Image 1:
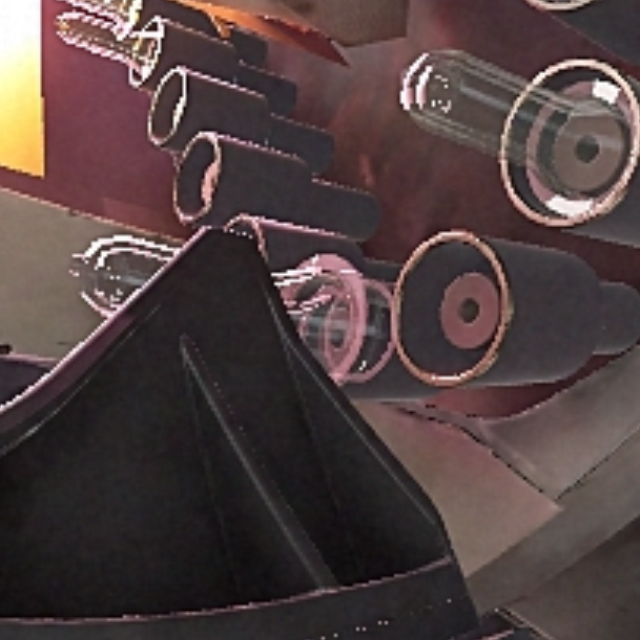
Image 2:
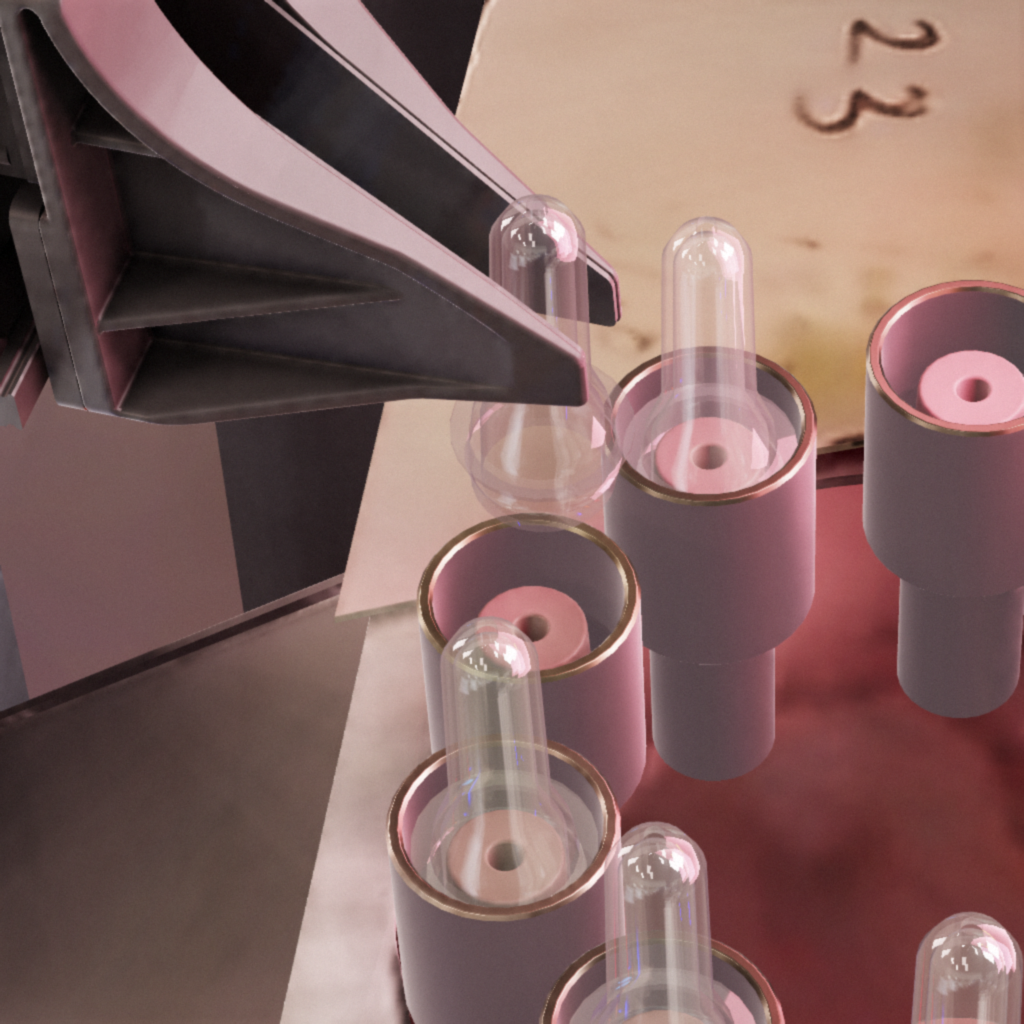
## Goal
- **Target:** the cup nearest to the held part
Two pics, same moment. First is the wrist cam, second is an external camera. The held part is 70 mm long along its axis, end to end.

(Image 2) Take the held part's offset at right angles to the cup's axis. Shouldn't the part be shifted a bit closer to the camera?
Yes

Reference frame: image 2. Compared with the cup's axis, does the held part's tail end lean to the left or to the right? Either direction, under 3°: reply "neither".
neither

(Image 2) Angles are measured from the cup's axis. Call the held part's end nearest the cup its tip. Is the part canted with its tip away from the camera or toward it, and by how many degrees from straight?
Tip away from the camera, 4°

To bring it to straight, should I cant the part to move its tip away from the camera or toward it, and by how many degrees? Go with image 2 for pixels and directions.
Tip toward the camera, 4°
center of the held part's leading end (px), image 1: [358, 330]
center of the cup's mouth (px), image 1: [445, 309]
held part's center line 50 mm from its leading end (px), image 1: [167, 290]
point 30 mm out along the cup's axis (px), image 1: [351, 299]
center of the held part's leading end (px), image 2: [543, 474]
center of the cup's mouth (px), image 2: [528, 594]
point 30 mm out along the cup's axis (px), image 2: [520, 478]
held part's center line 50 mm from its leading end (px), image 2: [538, 284]
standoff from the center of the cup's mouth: 18.7 mm
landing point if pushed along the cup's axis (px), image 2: [548, 545]
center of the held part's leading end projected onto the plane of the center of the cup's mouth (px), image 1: [414, 333]

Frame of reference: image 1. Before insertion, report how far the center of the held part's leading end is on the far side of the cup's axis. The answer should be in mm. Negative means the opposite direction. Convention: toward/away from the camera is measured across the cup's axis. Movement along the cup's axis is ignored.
9.5
